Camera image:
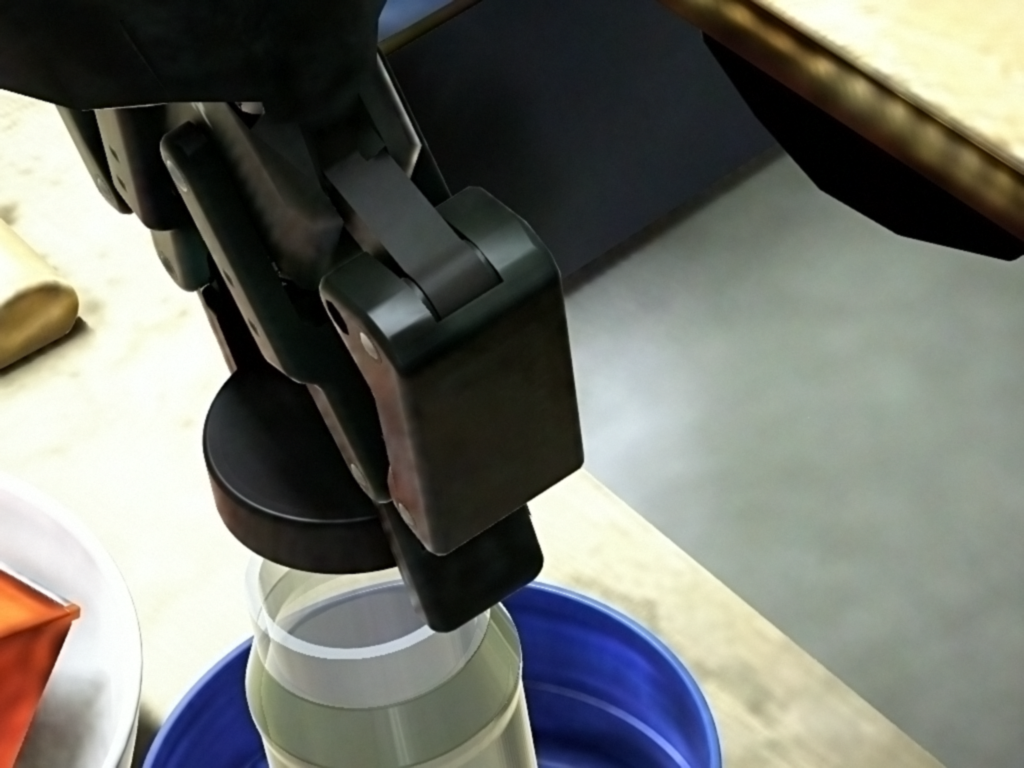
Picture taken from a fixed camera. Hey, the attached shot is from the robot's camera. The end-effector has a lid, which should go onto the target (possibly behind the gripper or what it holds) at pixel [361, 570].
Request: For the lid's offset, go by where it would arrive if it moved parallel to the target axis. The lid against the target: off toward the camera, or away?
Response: toward the camera

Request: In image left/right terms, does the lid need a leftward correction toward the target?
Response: Yes
